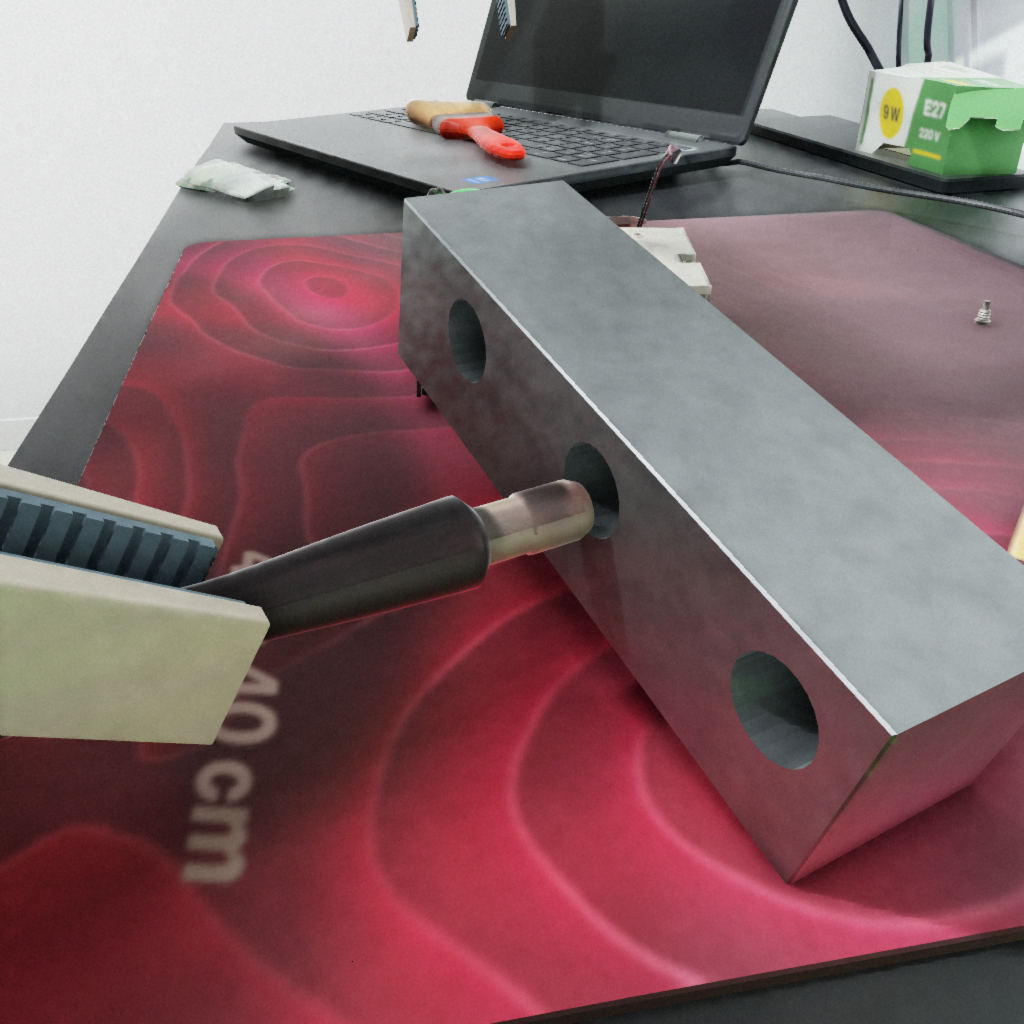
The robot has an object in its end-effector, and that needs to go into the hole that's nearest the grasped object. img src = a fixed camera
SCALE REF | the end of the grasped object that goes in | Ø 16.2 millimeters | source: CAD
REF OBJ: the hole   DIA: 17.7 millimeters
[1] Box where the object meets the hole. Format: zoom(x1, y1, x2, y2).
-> zoom(240, 320, 640, 720)
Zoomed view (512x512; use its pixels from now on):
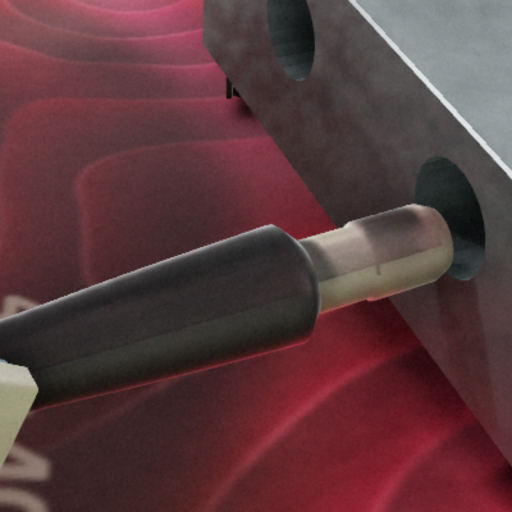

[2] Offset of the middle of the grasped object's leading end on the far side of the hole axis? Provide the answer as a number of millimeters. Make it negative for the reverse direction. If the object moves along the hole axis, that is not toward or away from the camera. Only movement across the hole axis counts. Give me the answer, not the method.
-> 2

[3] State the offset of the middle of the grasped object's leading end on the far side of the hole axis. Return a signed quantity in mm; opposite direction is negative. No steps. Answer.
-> 2

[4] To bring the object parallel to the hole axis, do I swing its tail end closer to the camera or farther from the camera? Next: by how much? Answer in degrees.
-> 0°

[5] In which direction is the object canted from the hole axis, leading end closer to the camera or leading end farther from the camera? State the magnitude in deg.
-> 0°

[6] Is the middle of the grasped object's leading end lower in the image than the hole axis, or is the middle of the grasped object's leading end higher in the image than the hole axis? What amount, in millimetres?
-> lower, 2 mm

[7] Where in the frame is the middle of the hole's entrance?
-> (448, 218)

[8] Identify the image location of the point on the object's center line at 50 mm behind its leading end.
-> (89, 340)

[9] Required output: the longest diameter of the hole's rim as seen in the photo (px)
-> 128 px

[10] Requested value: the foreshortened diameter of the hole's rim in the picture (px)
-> 63 px

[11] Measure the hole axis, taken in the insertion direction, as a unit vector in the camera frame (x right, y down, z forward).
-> [0.88, -0.25, 0.42]

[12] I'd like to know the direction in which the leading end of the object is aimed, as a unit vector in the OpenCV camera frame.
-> [0.88, -0.25, 0.41]

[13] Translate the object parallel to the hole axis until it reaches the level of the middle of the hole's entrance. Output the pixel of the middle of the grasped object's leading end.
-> (446, 235)

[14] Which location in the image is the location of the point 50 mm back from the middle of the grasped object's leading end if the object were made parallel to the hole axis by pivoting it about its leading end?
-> (88, 339)
